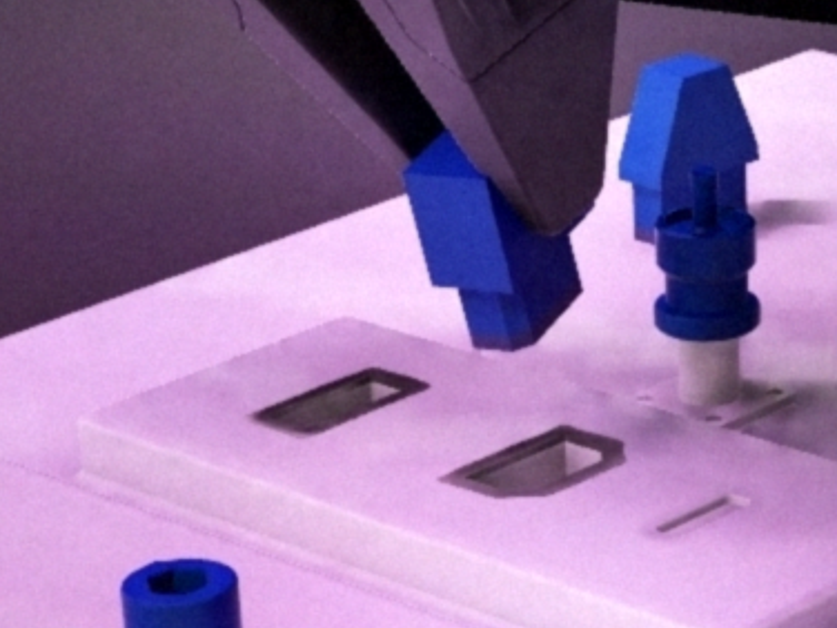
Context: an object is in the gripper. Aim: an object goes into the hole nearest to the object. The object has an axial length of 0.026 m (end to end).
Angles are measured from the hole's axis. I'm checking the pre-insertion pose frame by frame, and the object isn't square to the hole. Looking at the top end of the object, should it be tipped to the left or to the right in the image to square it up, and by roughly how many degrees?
To the right, about 10°

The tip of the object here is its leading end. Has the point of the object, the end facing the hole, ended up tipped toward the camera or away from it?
Away from it

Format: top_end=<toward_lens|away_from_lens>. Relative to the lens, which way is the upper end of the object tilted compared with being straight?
top_end=toward_lens

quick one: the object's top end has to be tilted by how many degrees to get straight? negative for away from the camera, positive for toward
-10°

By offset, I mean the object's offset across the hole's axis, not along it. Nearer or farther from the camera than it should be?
farther

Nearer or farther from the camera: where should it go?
nearer

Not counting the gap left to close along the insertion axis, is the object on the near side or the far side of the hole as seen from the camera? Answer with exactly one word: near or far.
far
